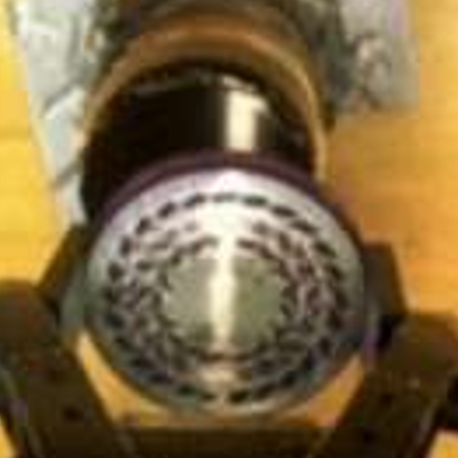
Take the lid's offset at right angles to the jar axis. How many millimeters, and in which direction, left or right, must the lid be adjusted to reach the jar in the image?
9.1 mm, left
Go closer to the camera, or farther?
Closer.
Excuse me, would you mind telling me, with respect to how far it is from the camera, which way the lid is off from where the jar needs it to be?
Too far from the camera
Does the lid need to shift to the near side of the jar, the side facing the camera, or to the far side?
near
